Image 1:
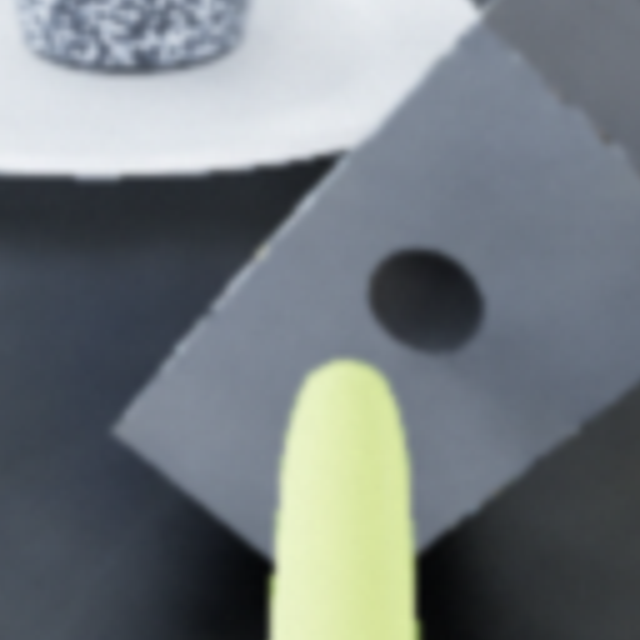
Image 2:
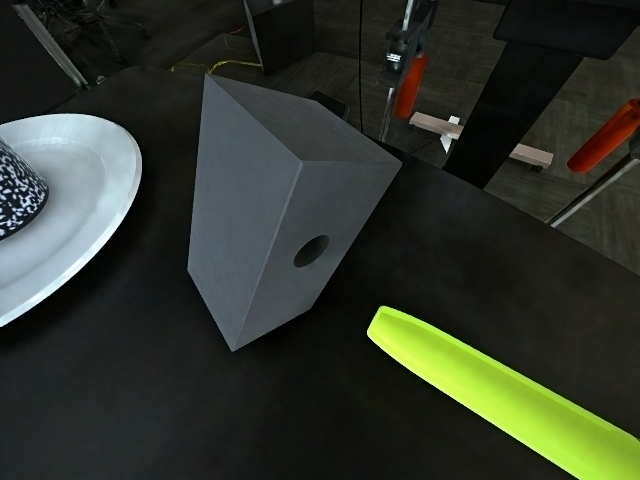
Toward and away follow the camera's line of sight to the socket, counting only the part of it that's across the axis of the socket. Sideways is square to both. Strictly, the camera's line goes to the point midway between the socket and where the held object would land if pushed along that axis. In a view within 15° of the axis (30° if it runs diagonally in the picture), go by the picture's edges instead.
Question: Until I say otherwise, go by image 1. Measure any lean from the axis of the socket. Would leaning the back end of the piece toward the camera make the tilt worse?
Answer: Yes
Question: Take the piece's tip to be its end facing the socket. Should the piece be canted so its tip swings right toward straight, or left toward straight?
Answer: Right
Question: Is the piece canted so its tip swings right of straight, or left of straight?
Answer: Left
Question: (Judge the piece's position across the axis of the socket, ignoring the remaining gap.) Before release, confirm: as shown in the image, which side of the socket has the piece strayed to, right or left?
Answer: Left
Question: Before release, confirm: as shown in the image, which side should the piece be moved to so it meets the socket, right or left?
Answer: Right
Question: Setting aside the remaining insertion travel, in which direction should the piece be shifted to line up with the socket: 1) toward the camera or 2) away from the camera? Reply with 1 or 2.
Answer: 2
